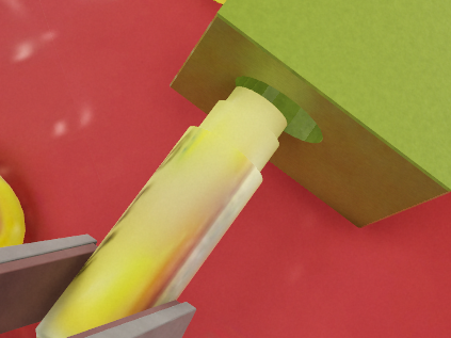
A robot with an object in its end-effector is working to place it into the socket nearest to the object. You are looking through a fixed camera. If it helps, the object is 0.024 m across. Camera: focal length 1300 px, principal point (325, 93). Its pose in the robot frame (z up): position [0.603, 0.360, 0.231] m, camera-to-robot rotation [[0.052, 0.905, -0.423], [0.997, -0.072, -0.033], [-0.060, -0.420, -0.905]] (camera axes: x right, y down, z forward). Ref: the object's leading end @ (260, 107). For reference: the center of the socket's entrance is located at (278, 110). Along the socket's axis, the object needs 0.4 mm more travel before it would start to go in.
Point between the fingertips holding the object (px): (122, 304)
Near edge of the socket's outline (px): (288, 97)
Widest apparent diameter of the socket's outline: 106 px
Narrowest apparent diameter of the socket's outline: 31 px
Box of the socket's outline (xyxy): [235, 75, 322, 143]
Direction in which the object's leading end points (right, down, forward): [0.56, -0.77, 0.33]
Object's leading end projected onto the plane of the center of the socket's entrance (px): (261, 105)
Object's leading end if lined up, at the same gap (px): (277, 111)

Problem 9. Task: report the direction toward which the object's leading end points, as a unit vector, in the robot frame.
[-0.80, 0.60, -0.01]

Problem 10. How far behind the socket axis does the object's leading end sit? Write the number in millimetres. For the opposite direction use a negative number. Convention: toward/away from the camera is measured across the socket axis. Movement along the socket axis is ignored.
5.9

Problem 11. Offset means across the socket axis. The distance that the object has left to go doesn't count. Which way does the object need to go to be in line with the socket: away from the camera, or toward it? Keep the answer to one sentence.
It needs to go toward the camera.

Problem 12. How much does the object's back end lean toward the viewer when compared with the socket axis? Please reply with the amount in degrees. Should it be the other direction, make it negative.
0

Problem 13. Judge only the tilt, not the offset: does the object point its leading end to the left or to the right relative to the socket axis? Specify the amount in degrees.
0°

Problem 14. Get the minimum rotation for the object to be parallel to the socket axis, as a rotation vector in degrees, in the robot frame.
[0, 0, 0]

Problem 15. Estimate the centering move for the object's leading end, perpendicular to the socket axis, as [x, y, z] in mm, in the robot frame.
[3.6, 4.8, 4.2]
